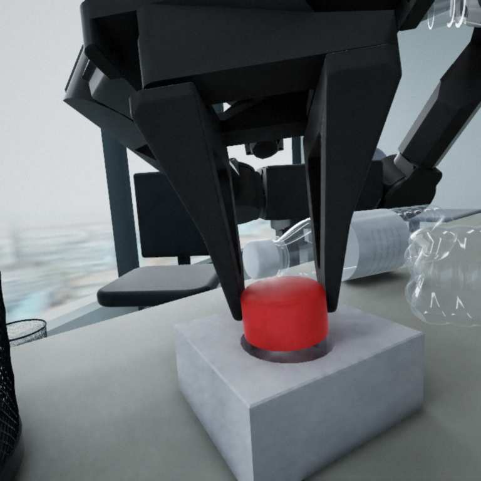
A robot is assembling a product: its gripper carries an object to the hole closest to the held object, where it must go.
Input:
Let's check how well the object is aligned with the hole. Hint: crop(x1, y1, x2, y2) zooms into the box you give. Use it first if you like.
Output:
crop(220, 250, 380, 410)
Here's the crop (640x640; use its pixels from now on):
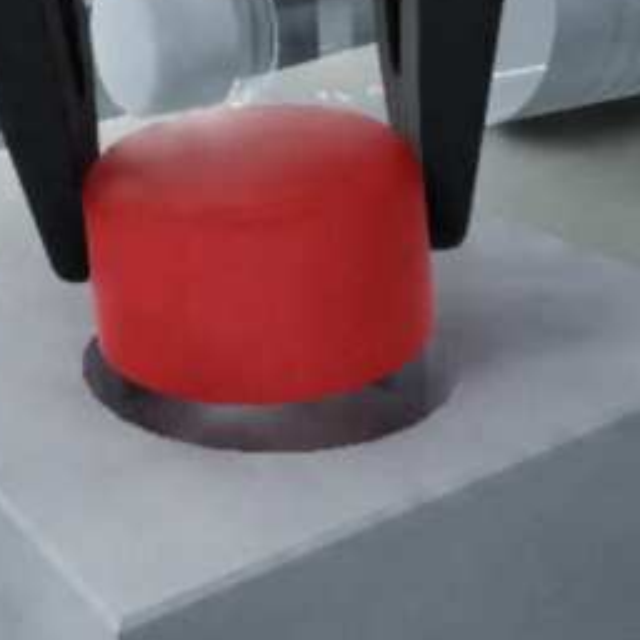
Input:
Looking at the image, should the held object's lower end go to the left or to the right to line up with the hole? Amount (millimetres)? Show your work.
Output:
Lower end at [263, 317], hole at [267, 355]
Gap along the axis ≈ 3.3 mm
Pushed straight in, it lands at [265, 351]
Its miss has a component of 2.3 px to the left
Scale that way ≈ 11.13 px/mm
Offset = 2.3 / 11.13 = 0.2 mm
=> right, 0.2 mm
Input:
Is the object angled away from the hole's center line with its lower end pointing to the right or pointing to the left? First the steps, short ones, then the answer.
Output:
Lower end at [263, 317]
10 mm back along its center line: [252, 213]
If it were straight, that would be at [259, 212]
The difference has a component of 6.7 px to the left
At about 11.3 px/mm, that's 6.7 / 11.3 = 0.6 mm
Its top leans asin(0.6 / 10) = 3° that way, so its lower end points to the right
=> right
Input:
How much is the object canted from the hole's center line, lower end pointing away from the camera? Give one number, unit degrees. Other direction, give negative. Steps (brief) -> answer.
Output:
If it were straight, the object would be seen about 66° from end-on
It's seen about 64° from end-on
Its top leans 66 - 64 = 2° nearer to the camera, so its lower end points further from the camera
=> 2
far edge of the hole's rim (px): [264, 280]
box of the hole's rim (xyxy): [82, 280, 460, 453]
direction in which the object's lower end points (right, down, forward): [0.12, 0.98, 0.17]
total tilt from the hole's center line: 4°
